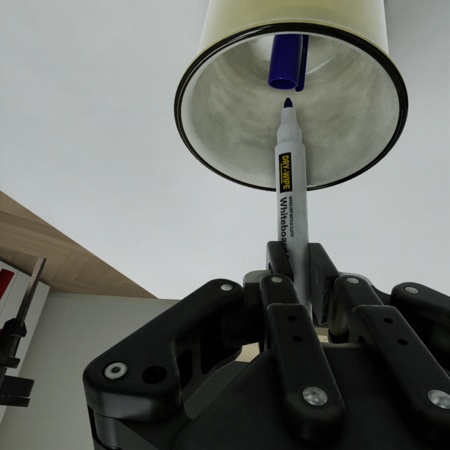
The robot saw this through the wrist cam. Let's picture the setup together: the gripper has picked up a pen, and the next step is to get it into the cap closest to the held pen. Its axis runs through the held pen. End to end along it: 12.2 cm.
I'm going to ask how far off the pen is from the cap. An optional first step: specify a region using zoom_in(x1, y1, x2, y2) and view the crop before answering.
zoom_in(240, 70, 340, 170)
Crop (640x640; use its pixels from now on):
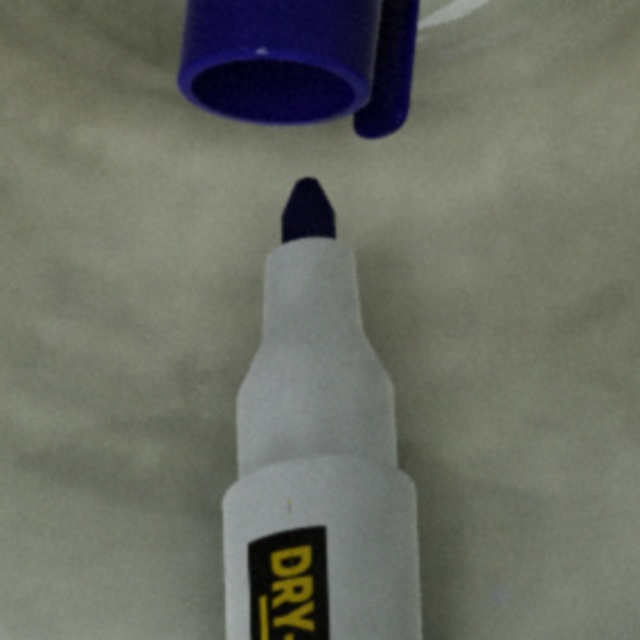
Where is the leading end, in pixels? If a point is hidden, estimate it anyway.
(306, 178)
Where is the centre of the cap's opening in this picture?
(272, 91)
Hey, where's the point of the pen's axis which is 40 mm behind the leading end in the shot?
(323, 633)
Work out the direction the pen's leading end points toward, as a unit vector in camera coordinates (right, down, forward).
[0.01, -0.98, 0.22]
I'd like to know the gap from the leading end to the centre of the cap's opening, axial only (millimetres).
5.3 mm
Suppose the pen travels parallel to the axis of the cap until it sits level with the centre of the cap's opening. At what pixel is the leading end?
(314, 115)
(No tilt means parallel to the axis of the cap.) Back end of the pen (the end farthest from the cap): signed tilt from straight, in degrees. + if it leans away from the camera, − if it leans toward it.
-13°
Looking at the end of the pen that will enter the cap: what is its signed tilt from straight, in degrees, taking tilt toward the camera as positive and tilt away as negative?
-13°
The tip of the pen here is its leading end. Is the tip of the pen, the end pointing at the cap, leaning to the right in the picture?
No
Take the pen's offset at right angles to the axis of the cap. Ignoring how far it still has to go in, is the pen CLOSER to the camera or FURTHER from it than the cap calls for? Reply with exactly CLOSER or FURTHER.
FURTHER
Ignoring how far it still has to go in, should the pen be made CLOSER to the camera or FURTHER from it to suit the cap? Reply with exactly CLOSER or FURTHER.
CLOSER
